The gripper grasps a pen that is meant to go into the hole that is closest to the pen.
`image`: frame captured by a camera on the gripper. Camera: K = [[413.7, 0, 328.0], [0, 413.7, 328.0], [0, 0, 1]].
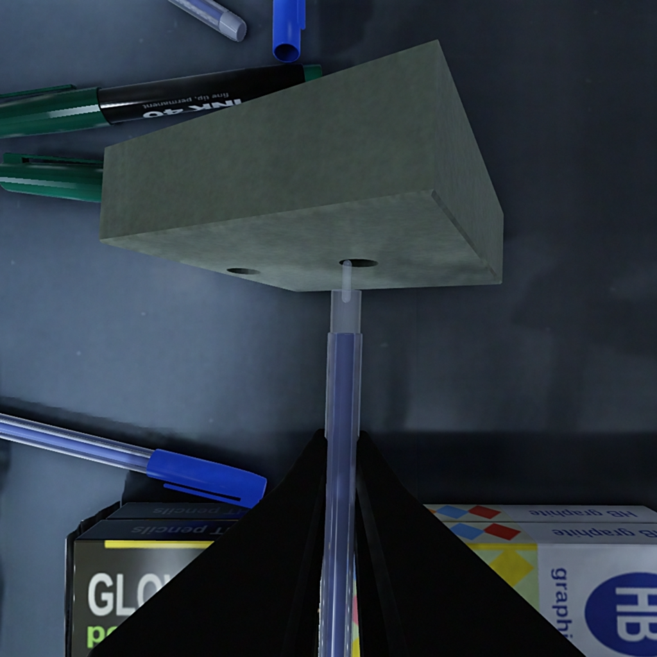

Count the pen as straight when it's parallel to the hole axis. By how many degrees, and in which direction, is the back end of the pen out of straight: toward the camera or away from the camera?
3.3°, away from the camera
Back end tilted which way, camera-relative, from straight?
Away from the camera.
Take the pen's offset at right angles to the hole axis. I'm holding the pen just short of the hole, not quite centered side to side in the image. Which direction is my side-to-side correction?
Rightward.
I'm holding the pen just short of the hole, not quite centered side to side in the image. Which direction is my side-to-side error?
Leftward.
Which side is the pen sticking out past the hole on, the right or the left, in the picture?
left
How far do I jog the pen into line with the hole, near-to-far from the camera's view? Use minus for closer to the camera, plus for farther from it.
+4.4 mm
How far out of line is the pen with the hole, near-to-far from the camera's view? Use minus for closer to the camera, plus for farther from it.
-4.4 mm
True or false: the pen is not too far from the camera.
True
